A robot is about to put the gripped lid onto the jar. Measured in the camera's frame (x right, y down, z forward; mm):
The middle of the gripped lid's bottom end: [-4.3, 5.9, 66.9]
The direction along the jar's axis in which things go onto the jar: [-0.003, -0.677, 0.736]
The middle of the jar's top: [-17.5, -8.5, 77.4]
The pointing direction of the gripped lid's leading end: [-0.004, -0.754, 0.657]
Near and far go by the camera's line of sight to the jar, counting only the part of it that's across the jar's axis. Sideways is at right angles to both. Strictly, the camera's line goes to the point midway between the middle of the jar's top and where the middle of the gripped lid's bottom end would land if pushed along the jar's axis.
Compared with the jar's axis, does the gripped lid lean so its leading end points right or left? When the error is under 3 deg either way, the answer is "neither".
neither

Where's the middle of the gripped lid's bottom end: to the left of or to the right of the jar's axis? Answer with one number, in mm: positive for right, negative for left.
13.6

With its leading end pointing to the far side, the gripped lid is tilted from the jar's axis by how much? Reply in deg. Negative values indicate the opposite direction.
-6
